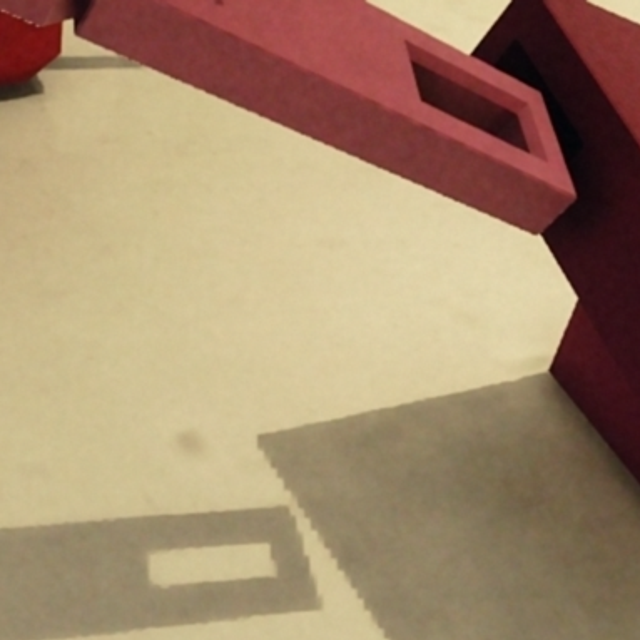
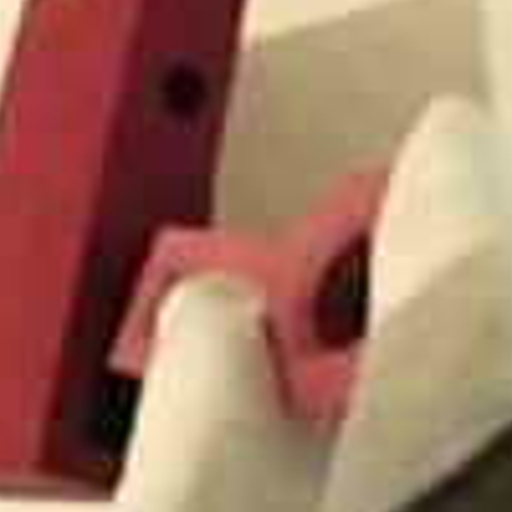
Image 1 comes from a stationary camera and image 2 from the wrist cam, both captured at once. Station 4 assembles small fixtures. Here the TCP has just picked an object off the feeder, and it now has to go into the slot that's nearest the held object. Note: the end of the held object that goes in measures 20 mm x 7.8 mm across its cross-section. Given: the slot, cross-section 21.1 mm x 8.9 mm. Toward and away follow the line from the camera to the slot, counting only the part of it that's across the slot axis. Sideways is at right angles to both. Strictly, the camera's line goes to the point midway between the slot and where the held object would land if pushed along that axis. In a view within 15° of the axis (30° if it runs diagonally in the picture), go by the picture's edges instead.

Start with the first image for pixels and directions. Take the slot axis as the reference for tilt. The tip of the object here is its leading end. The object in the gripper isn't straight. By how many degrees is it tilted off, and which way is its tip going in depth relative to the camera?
10.6°, tip toward the camera
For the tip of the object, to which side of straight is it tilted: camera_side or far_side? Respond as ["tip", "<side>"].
["tip", "camera_side"]
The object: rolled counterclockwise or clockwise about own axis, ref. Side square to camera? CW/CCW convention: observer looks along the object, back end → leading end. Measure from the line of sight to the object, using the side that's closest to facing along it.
clockwise
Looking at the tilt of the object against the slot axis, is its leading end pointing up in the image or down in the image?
down
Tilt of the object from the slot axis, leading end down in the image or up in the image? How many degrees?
down, 7.6°
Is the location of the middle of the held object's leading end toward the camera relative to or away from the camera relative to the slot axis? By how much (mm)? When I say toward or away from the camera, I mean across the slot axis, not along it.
toward, 8 mm
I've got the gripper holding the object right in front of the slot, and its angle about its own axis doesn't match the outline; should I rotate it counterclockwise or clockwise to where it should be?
Rotate it 3.9° counterclockwise.
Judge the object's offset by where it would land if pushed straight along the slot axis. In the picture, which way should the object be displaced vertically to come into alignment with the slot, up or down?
Up
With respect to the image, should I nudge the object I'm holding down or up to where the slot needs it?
up
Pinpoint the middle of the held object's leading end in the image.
(539, 163)
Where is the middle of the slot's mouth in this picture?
(528, 114)
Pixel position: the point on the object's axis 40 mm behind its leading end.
(283, 40)
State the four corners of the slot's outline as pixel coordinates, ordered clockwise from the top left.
(516, 36), (584, 144), (541, 193), (476, 86)
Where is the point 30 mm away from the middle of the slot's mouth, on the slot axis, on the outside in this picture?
(363, 62)
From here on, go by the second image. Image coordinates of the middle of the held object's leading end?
(157, 306)
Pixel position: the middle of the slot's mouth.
(126, 377)
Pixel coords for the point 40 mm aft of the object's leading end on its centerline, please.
(324, 337)
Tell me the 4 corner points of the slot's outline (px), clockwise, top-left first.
(113, 293), (167, 313), (139, 460), (82, 444)
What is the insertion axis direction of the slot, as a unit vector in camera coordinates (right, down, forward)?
[-0.61, 0.27, 0.74]
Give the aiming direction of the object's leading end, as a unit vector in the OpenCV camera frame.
[-0.55, 0.07, 0.83]
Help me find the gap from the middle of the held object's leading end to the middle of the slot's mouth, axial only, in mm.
4 mm
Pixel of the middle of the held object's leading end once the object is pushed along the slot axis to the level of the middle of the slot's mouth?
(143, 309)
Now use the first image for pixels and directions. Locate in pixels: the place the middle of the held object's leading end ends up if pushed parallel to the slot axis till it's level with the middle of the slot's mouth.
(557, 168)
